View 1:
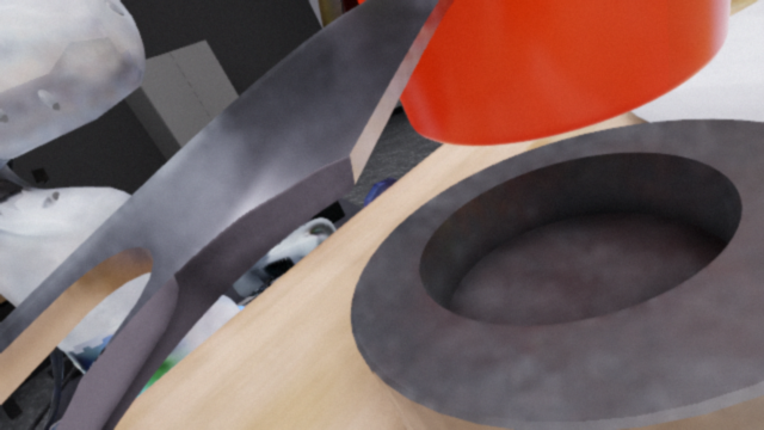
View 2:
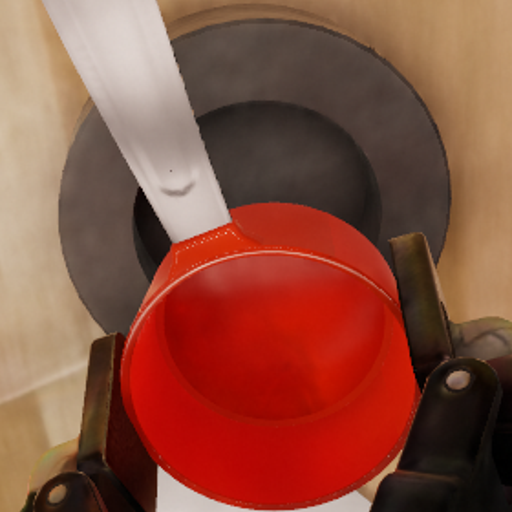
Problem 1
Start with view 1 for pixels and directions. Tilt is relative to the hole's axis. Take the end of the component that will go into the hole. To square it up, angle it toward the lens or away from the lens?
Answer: Toward the lens

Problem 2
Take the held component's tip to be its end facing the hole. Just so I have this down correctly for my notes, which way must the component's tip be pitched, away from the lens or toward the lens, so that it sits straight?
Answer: Toward

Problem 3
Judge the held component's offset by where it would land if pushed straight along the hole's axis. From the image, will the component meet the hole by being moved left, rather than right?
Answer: Yes

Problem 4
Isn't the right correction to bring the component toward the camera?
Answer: Yes

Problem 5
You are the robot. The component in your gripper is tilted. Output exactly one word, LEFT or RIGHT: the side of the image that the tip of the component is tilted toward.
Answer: LEFT
